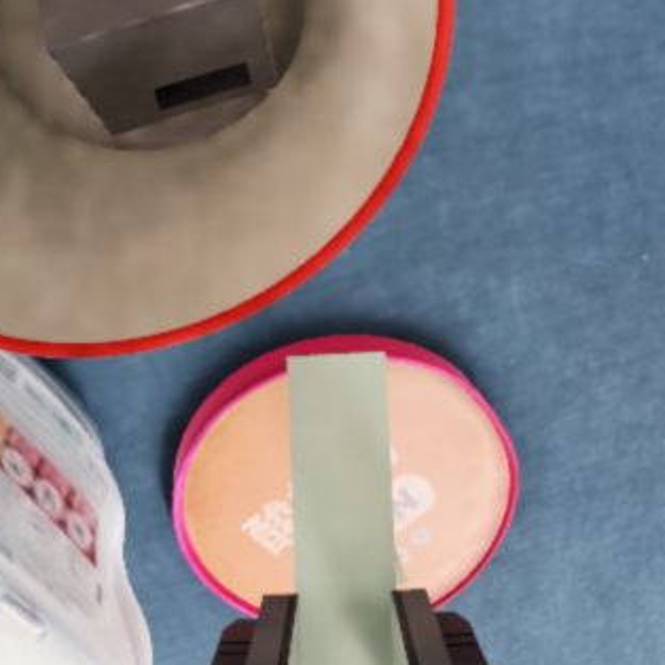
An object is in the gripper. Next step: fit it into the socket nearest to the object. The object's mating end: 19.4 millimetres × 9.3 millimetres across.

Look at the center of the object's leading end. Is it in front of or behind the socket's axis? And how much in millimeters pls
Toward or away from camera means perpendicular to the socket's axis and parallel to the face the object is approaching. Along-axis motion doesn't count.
in front, 0.7 mm
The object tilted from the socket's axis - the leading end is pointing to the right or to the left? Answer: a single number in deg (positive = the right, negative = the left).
12.9
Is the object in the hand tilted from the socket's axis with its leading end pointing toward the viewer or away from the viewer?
away
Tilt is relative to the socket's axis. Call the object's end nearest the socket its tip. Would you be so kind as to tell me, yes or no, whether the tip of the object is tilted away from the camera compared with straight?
Yes
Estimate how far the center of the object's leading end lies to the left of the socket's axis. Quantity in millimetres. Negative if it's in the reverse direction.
-12.3
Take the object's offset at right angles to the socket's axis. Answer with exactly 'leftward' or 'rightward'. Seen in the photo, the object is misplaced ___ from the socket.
rightward
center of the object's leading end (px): (336, 358)
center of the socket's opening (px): (201, 86)
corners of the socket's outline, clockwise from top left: (147, 91), (246, 61), (252, 83), (159, 111)
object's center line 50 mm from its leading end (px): (347, 608)
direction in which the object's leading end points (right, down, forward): [-0.04, -1.00, 0.09]
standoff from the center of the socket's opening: 66.2 mm
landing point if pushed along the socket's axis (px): (255, 70)
